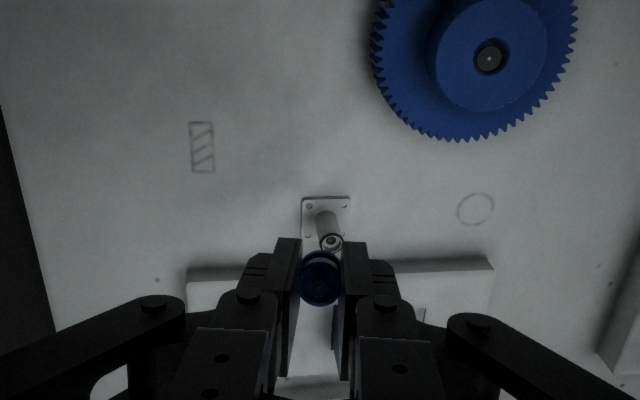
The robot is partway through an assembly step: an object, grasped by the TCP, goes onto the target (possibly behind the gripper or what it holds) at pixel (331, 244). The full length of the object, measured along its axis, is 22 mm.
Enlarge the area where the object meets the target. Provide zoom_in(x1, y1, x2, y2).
zoom_in(200, 180, 370, 350)
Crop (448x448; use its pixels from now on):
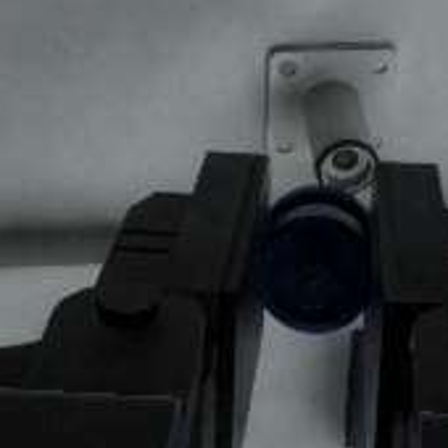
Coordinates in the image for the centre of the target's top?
(347, 169)
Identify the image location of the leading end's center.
(318, 243)
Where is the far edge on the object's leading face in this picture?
(330, 300)
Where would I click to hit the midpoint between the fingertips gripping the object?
(315, 267)
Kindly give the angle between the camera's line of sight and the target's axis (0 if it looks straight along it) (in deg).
35 deg
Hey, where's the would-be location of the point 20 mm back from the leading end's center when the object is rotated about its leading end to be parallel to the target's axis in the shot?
(344, 361)
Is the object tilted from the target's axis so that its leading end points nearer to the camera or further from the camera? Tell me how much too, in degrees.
Further, 25 deg
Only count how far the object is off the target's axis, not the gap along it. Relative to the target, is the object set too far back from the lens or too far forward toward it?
Too far forward toward the lens, 6 mm.
